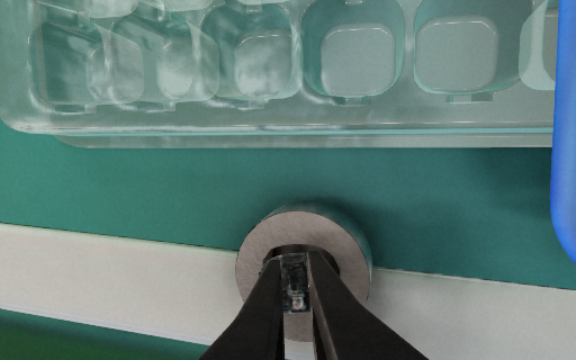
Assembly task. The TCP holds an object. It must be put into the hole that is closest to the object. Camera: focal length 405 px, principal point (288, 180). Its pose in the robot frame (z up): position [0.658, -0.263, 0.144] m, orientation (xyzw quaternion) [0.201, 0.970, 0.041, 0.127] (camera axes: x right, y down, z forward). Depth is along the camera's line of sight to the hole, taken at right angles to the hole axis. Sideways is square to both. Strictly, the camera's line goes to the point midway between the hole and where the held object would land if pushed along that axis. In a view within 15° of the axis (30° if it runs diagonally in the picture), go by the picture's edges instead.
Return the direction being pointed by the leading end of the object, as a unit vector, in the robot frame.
[0.17, -0.21, -0.96]
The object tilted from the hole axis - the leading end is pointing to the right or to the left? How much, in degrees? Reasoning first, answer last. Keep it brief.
Leading end at (296, 283)
20 mm back along its center line: (298, 319)
If it were straight, that would be at (280, 310)
The difference has a component of 20.1 px to the right
At about 3.71 px/mm, that's 20.1 / 3.71 = 5.4 mm
Its tail end leans asin(5.4 / 20) = 16° that way, so its leading end points to the left
=> Left, 16 degrees
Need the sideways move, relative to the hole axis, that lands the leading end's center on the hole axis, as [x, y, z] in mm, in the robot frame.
[-0.5, 0.0, 0.0]
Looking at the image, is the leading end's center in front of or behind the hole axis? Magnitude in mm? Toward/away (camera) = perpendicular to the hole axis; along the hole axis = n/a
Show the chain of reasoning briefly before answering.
Leading end at (296, 283), hole at (299, 277)
Gap along the axis ≈ 4.1 mm
Pushed straight in, it lands at (298, 278)
Its miss has a component of 1.1 px away from the viewer
Scale that way ≈ 2.81 px/mm
Offset = 1.1 / 2.81 = 0.4 mm
=> Behind, 0.4 mm
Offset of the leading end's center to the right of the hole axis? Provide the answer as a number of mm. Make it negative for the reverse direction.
-0.3
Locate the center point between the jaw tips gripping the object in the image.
(294, 272)
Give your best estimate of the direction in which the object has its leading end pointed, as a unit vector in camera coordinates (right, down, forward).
[-0.02, -0.25, 0.97]
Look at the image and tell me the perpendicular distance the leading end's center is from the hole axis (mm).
0.5 mm
